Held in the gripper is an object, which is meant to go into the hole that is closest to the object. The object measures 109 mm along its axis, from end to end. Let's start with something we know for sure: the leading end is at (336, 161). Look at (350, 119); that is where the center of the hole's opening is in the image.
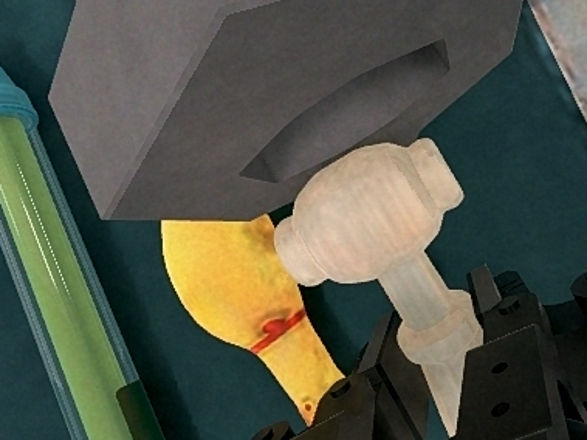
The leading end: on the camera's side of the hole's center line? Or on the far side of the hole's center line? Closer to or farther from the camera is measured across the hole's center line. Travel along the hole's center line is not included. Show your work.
Leading end at (336, 161), hole at (350, 119)
Gap along the axis ≈ 2.9 mm
Pushed straight in, it lands at (330, 151)
Its miss has a component of 17.4 px away from the camera
Scale that way ≈ 1.36 px/mm
Offset = 17.4 / 1.36 = 12.8 mm
Answer: far side
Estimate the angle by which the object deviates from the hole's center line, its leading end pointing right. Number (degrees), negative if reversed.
-1
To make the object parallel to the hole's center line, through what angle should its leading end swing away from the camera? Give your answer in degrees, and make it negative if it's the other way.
21
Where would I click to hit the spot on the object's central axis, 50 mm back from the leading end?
(434, 317)
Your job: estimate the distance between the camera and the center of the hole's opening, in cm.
10.0 cm
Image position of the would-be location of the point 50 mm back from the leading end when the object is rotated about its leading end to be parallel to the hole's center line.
(442, 343)
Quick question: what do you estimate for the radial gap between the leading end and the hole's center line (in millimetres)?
15.1 mm
